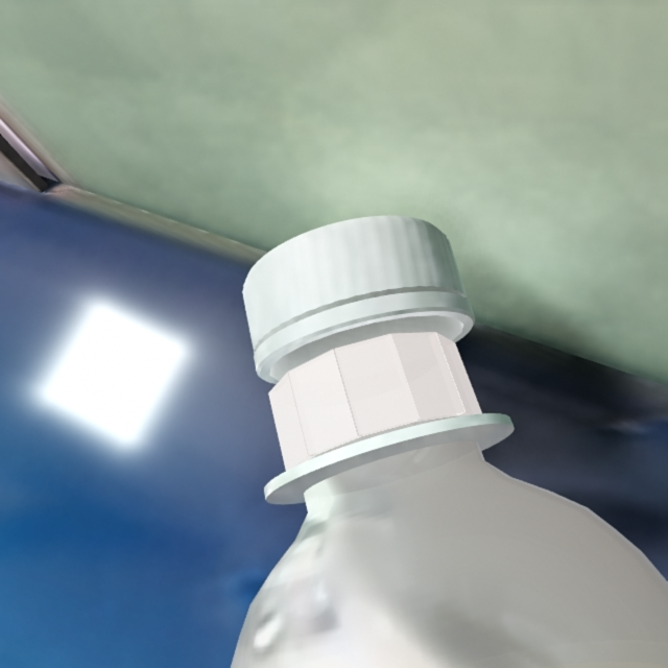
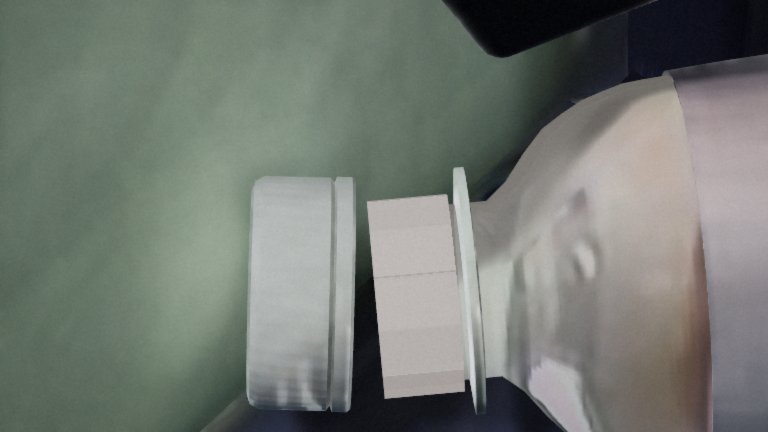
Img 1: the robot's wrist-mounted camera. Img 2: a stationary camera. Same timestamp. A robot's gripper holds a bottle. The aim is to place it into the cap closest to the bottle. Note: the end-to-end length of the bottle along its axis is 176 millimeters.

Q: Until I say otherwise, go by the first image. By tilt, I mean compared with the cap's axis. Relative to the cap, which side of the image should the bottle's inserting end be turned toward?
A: Right

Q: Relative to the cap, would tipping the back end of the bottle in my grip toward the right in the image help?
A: No

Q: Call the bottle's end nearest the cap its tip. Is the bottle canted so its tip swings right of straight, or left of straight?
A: Left

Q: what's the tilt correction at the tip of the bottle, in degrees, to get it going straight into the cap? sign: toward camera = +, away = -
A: +6°

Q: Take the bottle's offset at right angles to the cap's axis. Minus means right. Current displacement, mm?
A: 2 mm
